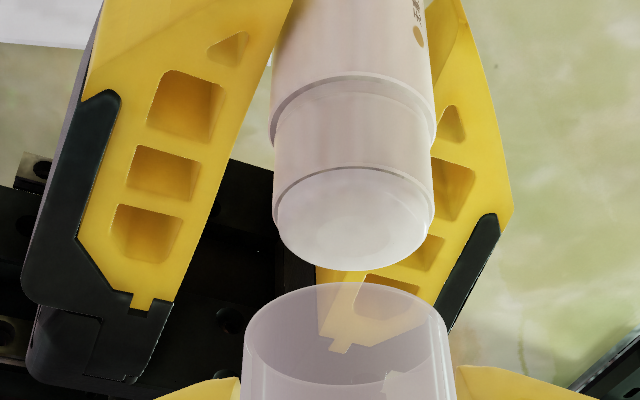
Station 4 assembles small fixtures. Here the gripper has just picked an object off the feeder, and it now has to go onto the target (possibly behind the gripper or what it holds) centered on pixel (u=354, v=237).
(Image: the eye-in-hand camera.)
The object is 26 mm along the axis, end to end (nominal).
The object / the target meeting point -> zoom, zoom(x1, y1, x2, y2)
zoom(180, 70, 510, 400)
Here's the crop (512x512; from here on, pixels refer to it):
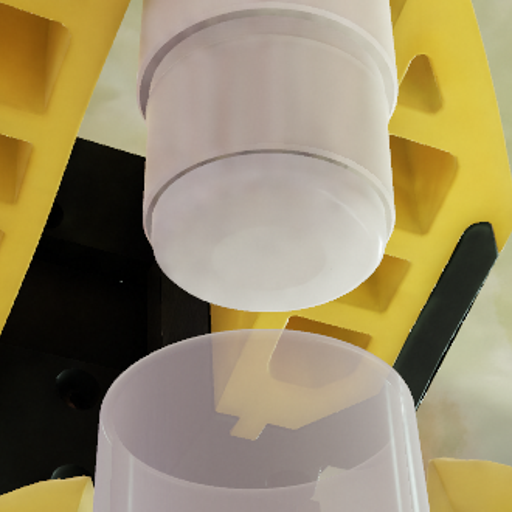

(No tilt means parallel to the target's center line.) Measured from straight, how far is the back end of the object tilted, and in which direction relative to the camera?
5°, toward the camera

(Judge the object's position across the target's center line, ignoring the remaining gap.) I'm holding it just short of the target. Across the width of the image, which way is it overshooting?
To the left.

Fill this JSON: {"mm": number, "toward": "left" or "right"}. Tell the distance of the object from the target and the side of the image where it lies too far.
{"mm": 1.7, "toward": "left"}

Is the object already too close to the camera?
No

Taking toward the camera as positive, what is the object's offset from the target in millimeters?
-1.9 mm
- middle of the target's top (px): (271, 260)
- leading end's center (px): (256, 417)
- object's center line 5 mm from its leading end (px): (258, 472)
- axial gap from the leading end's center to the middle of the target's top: 14.1 mm
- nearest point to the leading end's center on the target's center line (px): (276, 405)
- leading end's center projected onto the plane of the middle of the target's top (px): (252, 272)
